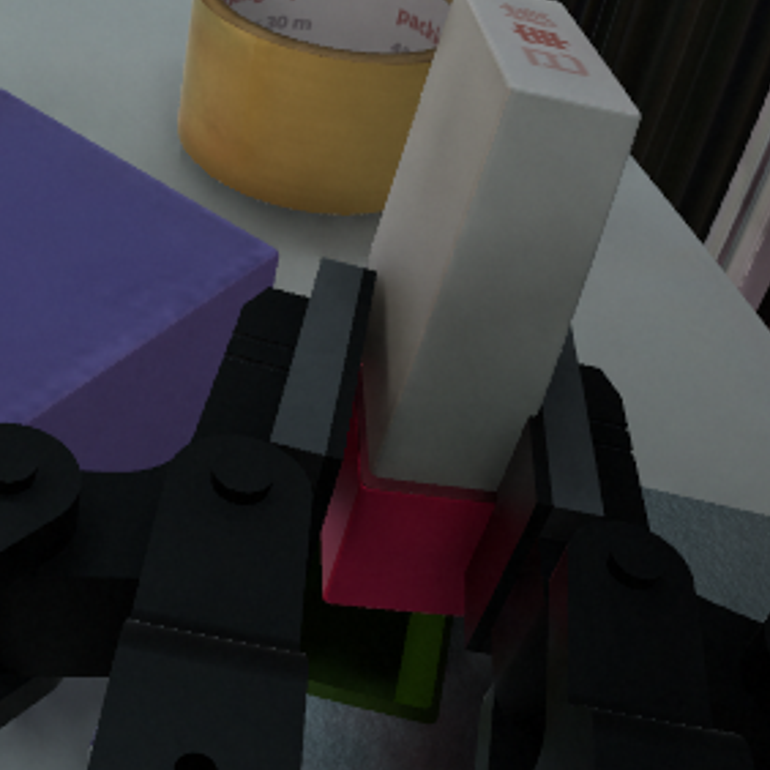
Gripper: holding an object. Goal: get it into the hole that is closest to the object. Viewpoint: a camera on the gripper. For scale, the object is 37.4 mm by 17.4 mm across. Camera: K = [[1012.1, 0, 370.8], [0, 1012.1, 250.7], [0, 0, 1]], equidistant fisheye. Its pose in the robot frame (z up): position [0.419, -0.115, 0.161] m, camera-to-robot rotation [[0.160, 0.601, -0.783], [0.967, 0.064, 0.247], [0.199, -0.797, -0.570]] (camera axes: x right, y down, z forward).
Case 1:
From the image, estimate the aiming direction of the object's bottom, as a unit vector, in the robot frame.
[0.07, -0.05, -1.00]

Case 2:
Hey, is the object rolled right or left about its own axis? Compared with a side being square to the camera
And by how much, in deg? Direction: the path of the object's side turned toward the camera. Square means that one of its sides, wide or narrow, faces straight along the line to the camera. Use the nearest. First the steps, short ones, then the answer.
Across its bottom, its midline runs from (319, 489) to (450, 505)
Square to the camera, that would run from (322, 475) to (449, 519)
So it's rolled about 17° right
=> Right, 17 deg

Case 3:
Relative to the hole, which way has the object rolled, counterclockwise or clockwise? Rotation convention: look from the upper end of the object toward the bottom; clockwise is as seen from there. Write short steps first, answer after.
Across its bottom, its midline runs from (319, 489) to (450, 505)
Matched to the hole, that would run from (320, 479) to (450, 515)
So it's rolled about 12° counterclockwise
=> Counterclockwise

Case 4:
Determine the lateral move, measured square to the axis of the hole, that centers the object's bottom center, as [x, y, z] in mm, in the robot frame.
[0.4, 1.8, 0.0]

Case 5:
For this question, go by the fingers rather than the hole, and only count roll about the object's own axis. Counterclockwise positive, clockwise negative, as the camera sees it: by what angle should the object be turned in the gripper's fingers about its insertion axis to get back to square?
-8°

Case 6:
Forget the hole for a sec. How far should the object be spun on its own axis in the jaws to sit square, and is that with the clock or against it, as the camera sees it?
8 degrees with the clock

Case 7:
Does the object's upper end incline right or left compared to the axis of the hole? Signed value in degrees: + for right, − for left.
1

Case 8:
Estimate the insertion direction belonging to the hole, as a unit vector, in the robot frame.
[0.00, 0.00, -1.00]

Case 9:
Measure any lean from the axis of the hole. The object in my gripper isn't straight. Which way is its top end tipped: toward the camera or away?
Away from the camera.

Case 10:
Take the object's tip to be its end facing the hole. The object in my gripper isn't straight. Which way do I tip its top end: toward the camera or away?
Toward the camera.

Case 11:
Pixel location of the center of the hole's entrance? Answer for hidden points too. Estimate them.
(376, 567)

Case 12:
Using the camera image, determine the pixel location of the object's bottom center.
(385, 498)

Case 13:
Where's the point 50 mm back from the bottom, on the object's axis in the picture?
(502, 153)

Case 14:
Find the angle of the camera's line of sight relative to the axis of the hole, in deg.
38 deg

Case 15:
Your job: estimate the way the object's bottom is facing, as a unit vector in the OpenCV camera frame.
[-0.23, 0.83, 0.50]

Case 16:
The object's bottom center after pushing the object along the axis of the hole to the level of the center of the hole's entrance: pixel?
(363, 565)

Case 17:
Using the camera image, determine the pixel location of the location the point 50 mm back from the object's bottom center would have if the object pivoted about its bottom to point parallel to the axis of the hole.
(490, 168)
